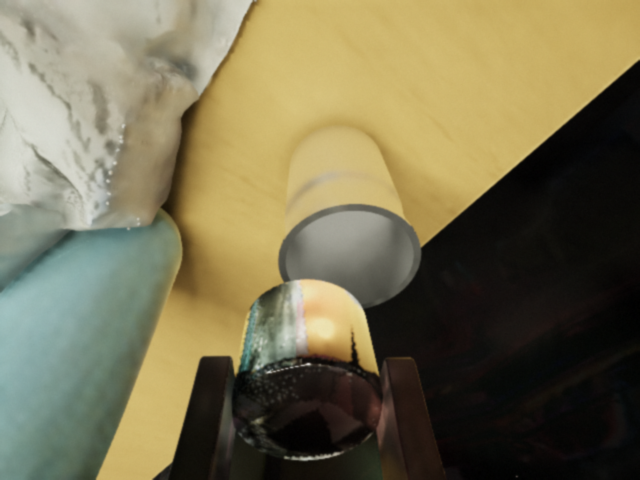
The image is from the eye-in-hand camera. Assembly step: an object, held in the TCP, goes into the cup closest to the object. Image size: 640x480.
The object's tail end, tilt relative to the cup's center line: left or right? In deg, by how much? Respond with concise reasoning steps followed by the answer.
Leading end at [306, 327]
30 mm back along its center line: [307, 414]
If it were straight, that would be at [306, 426]
The difference has a component of 2.9 px right
At about 4.13 px/mm, that's 2.9 / 4.13 = 0.7 mm
Its tail end leans asin(0.7 / 30) = 1° that way, so its leading end points left
Answer: 1° right

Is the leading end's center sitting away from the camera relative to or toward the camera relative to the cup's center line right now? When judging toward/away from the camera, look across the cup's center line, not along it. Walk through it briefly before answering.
Leading end at [306, 327], cup at [349, 262]
Gap along the axis ≈ 38.7 mm
Pushed straight in, it lands at [305, 247]
Its miss has a component of 18.8 px toward the camera
Scale that way ≈ 1.89 px/mm
Offset = 18.8 / 1.89 = 9.9 mm
Answer: Toward

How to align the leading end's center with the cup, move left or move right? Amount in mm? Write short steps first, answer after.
Leading end at [306, 327], cup at [349, 262]
Gap along the axis ≈ 38.7 mm
Pushed straight in, it lands at [305, 247]
Its miss has a component of 42.7 px left
Scale that way ≈ 2.51 px/mm
Offset = 42.7 / 2.51 = 17.0 mm
Answer: 17.0 mm right

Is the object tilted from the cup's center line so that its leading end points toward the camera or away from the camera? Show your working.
If it were straight, the object would be seen about 52° from end-on
It's seen about 42° from end-on
Its tail end leans 52 - 42 = 10° toward the camera, so its leading end points away from the camera
Answer: Away

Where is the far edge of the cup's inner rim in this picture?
[350, 305]

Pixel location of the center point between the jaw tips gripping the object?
[308, 377]

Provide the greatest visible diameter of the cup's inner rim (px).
128

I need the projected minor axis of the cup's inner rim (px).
94

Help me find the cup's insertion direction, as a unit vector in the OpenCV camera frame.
[-0.04, -0.62, 0.78]

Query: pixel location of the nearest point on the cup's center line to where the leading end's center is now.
[361, 343]

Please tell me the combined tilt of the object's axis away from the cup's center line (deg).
10
